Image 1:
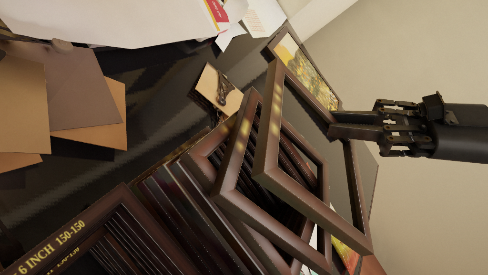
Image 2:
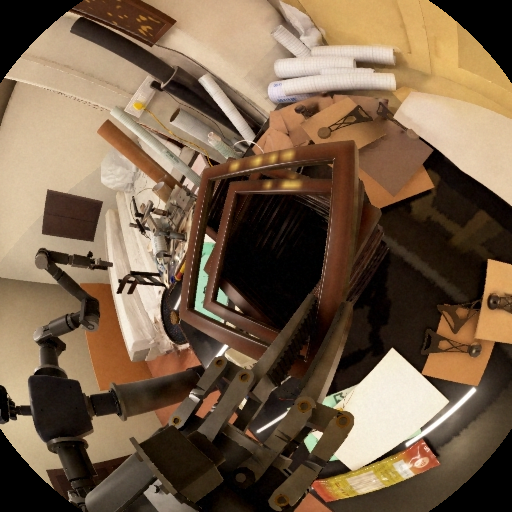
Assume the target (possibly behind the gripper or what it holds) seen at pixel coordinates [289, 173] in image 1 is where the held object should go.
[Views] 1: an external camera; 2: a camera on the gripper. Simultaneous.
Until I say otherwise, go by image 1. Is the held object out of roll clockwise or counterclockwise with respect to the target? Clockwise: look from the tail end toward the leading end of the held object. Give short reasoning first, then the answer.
Across its leading end, its midline runs from [260, 108] to [352, 190]
Matched to the target, that would run from [261, 104] to [353, 194]
So it's rolled about 4° counterclockwise
=> Counterclockwise

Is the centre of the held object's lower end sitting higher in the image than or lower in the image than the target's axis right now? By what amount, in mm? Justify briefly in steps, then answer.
Leading end at [312, 154], target at [289, 173]
Gap along the axis ≈ 36.1 mm
Pushed straight on, it lands at [288, 165]
Its miss has a component of 7.6 px up in the image
Scale that way ≈ 0.81 px/mm
Offset = 7.6 / 0.81 = 9.4 mm
=> 9.4 mm higher

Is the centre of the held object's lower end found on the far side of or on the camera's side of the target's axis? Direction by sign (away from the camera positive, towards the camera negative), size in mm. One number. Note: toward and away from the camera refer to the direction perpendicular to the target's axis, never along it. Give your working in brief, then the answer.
Image 1: leading end at [312, 154], target at [289, 173]
Image 2: leading end at [255, 250], target at [267, 256]
Let g be the gap along the axis, d the offset away from image 1's camera, and s the offset downward in image 1
s ≈ -9.5 mm
In image 1 it looks 33.9 mm out along the axis: 0.86 g + 0.52 d + 0.01 s = 33.9
In image 2 it looks 11.8 mm out along the axis: 0.57 g - 0.61 d + 0.54 s = 11.8
Solving: g = 36.0 mm, d = 5.9 mm
=> +5.9
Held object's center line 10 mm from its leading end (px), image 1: [319, 151]
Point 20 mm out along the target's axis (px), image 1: [302, 167]
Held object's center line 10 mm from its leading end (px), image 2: [248, 248]
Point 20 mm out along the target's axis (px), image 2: [256, 254]
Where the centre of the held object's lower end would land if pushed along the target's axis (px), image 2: [276, 255]

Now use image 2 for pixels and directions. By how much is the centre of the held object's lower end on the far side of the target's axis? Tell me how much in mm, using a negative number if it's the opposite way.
-10.8

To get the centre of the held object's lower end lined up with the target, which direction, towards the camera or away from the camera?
Away
